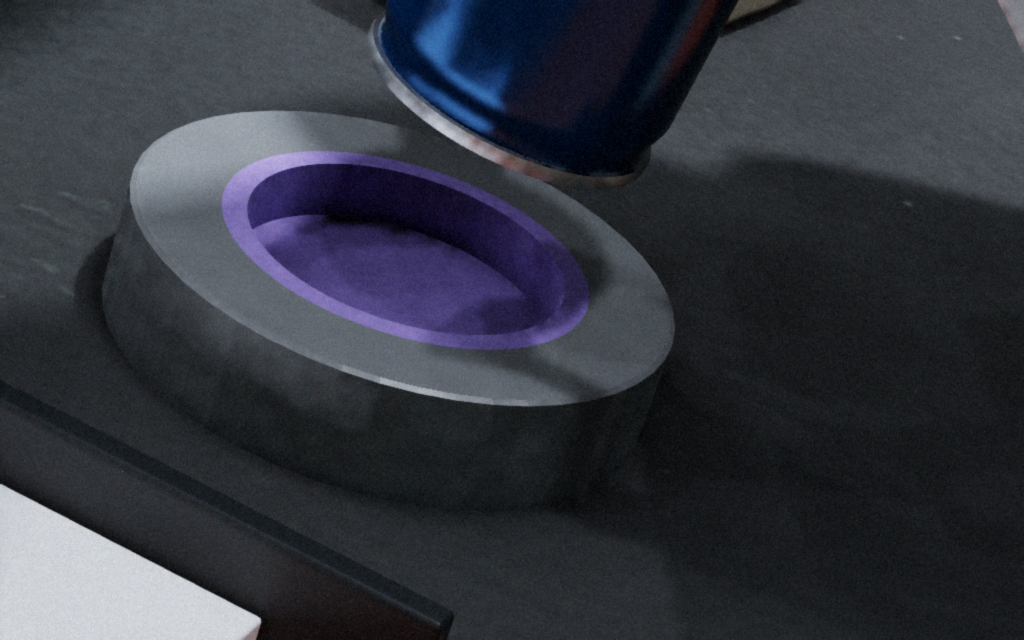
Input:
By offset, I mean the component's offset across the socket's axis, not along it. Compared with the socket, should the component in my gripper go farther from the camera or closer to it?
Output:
It should go farther from the camera.
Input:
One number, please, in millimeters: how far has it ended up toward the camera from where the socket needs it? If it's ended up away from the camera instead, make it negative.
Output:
+3.6 mm
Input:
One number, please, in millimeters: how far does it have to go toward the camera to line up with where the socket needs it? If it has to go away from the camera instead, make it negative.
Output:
-3.6 mm
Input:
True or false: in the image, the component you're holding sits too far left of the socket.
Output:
False
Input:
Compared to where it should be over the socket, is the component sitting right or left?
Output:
right
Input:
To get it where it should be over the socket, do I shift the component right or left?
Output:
left
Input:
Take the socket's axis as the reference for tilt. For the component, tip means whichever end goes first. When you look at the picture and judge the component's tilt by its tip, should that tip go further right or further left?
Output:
The tip should go further right.
